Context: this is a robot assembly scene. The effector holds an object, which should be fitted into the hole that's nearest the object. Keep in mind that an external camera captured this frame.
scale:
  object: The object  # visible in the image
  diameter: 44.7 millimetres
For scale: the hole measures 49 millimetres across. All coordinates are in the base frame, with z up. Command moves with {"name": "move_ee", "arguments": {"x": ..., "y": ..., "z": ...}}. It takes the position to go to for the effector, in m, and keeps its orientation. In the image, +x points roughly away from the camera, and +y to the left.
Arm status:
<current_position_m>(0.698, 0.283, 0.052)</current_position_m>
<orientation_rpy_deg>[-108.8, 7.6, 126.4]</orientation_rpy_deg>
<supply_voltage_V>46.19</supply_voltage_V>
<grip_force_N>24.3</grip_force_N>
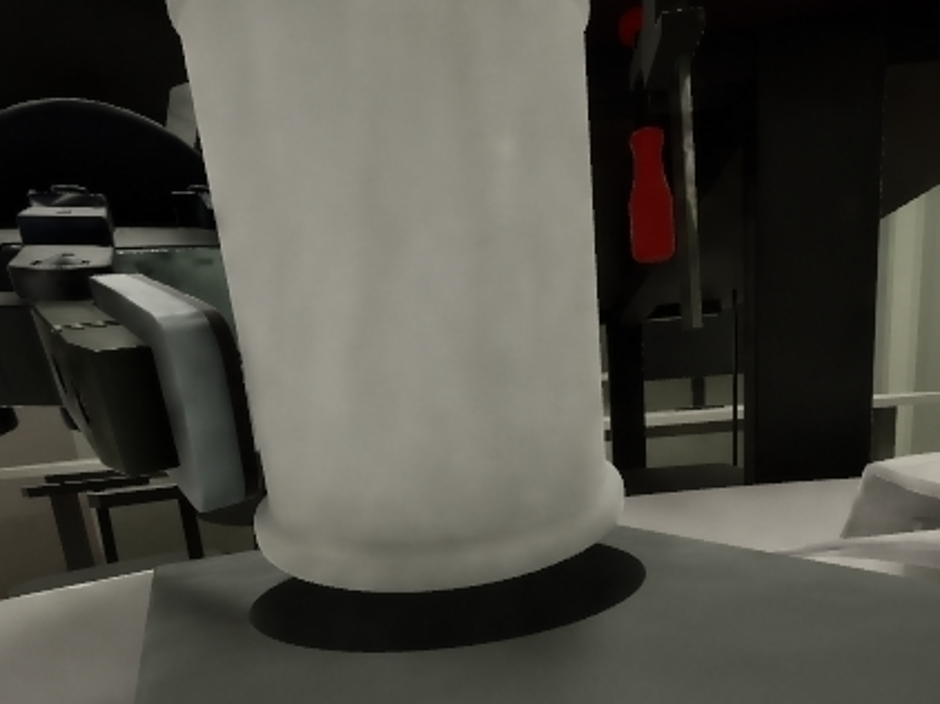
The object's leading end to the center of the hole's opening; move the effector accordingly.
{"name": "move_ee", "arguments": {"x": 0.697, "y": 0.283, "z": 0.043}}
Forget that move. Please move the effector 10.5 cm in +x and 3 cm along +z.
{"name": "move_ee", "arguments": {"x": 0.803, "y": 0.283, "z": 0.082}}
